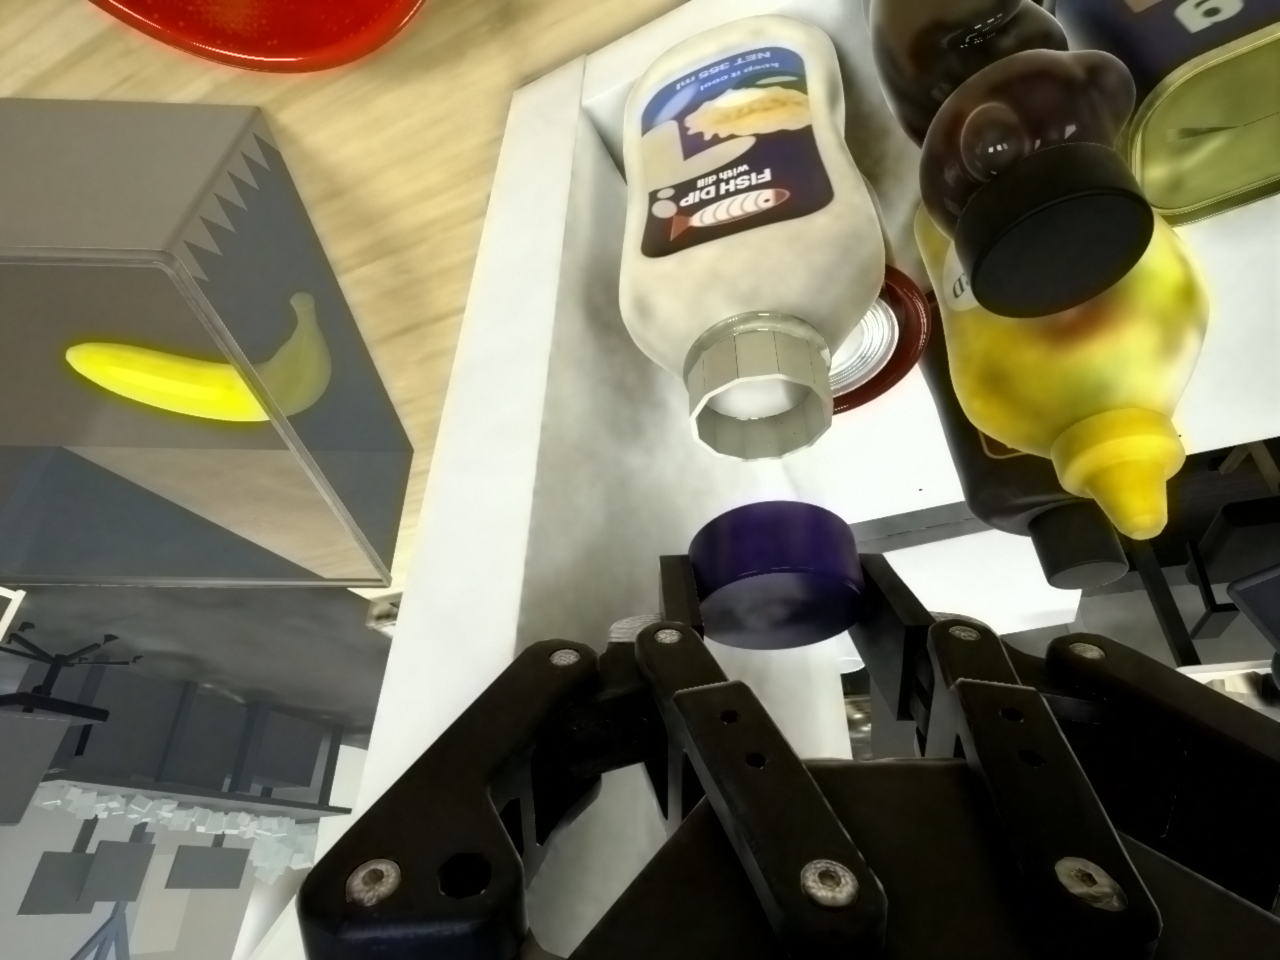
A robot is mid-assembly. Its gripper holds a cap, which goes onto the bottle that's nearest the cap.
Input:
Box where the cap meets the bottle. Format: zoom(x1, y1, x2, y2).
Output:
zoom(630, 310, 1000, 680)
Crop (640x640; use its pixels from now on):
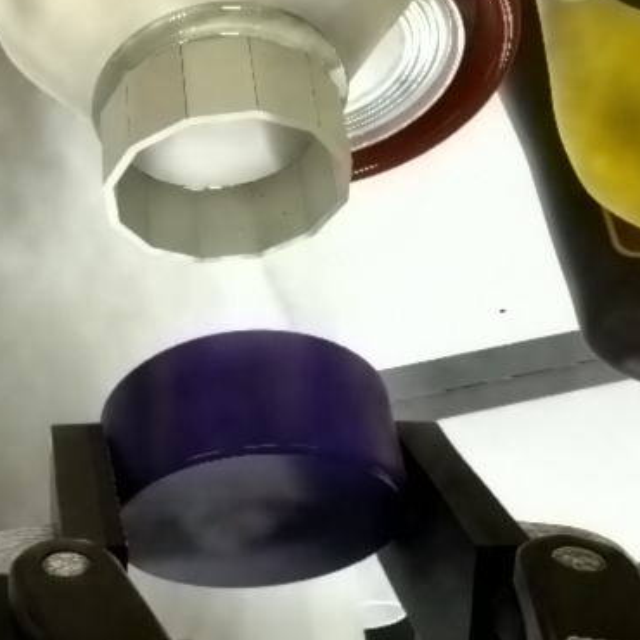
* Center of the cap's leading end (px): [239, 413]
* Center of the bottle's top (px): [226, 194]
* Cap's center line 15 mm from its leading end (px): [253, 509]
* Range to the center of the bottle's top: 17.6 cm
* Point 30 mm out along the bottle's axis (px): [246, 373]
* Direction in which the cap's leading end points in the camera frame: [-0.01, -0.79, 0.61]
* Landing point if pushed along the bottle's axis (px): [220, 239]
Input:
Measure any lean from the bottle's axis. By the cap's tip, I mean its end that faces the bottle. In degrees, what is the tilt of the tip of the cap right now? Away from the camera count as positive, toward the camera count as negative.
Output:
+5°
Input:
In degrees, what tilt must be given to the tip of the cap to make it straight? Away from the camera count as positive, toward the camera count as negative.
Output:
-5°
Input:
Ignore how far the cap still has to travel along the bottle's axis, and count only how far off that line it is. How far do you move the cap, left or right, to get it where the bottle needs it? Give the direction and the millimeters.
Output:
1.6 mm right
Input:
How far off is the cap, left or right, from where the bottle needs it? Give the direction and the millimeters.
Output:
1.6 mm left
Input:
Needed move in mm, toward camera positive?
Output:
11.6 mm
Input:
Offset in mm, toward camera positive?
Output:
-11.6 mm
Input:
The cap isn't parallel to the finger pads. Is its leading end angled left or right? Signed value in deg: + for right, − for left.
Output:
0
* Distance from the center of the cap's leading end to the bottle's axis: 11.7 mm
